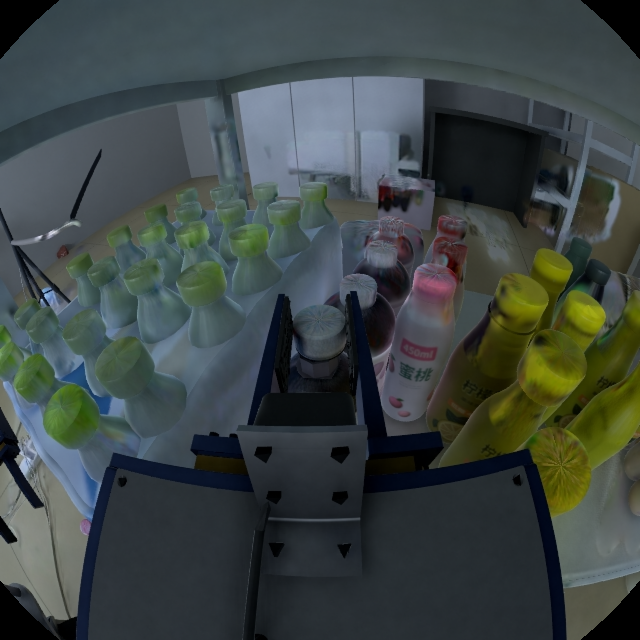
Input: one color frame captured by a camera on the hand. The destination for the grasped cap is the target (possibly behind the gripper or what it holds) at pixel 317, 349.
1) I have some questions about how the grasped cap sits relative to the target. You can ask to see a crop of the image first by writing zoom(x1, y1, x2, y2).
zoom(260, 290, 360, 390)
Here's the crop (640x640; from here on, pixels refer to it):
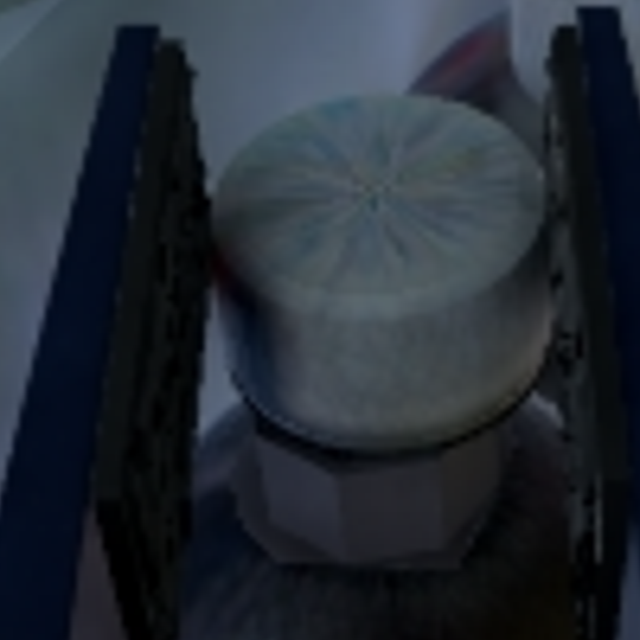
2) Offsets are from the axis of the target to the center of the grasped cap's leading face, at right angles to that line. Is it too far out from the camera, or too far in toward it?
Too far in toward the camera, 4.9 mm.
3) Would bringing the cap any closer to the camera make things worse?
Yes
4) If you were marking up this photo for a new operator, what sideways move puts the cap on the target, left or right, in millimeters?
Left, 2.5 mm
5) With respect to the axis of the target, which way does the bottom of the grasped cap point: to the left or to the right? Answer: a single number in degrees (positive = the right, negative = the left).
0
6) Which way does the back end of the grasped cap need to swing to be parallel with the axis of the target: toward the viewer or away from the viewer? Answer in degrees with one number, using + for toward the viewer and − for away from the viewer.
0
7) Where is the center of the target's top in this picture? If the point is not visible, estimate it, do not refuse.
[367, 377]
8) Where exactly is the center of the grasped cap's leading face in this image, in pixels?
[388, 332]
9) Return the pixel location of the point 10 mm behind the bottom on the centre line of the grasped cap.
[381, 258]
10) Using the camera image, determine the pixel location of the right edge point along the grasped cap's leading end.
[552, 315]
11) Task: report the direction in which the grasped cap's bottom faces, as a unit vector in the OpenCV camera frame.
[0.07, 0.74, 0.67]
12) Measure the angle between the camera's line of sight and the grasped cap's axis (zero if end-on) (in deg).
44
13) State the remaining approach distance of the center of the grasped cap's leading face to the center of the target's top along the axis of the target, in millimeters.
11.5 mm
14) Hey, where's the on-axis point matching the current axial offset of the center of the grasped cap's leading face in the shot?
[359, 299]
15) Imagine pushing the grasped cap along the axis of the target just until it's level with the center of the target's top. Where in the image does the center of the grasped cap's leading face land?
[395, 410]
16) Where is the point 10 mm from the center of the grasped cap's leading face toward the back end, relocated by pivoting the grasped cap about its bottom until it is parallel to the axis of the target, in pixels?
[381, 259]
